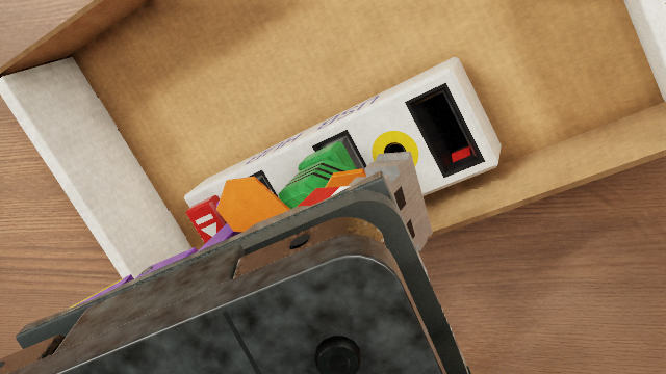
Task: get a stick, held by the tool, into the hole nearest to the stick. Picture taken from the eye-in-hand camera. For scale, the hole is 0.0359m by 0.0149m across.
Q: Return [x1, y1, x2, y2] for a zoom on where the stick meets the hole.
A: [290, 10, 540, 260]
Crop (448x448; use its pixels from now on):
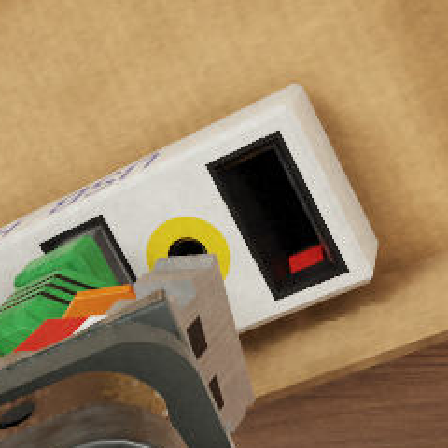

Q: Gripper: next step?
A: Swing the stick's tail end 8.4 degrees to the right and 10.6 degrees toward the viewer, pivoting on its leading end. Turn it 13.9 degrees anticlockwise, as seen from its tail end. Move the stick 3.7 mm to the right. Then slide it straight in.
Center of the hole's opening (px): [277, 218]
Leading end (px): [211, 325]
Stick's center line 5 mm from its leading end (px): [201, 337]
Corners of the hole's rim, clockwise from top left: [214, 168], [275, 139], [339, 268], [278, 292]
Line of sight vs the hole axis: 19.2 degrees
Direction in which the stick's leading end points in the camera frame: [0.47, -0.46, 0.75]
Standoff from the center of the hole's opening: 78.5 mm
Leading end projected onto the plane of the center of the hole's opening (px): [264, 212]
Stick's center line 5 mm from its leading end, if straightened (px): [206, 335]
